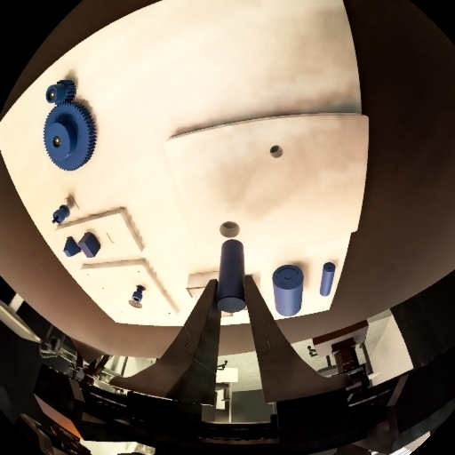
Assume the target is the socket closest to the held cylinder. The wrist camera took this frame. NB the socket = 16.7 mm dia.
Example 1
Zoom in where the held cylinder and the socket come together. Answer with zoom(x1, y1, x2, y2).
zoom(170, 190, 310, 330)
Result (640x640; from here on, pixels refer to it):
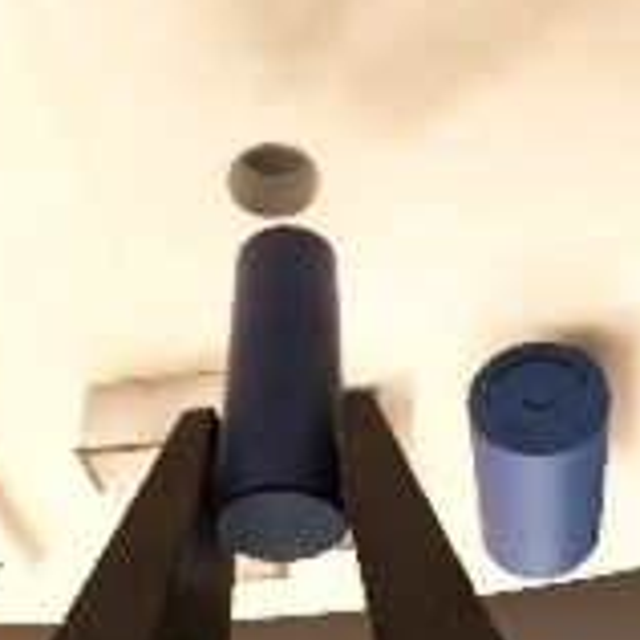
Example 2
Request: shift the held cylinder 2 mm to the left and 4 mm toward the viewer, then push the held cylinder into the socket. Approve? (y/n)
No. That move goes the wrong way. Shift the held cylinder 2 mm to the left and 4 mm away from the viewer. Then guide it straight in.
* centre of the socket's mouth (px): [273, 182]
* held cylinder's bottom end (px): [286, 264]
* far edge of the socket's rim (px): [273, 219]
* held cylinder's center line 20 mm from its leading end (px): [284, 355]
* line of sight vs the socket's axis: 36.2°
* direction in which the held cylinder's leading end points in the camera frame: [0.03, -0.55, 0.83]
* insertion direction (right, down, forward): [0.02, -0.58, 0.81]
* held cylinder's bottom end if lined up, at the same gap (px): [270, 280]
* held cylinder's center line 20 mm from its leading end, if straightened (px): [285, 358]
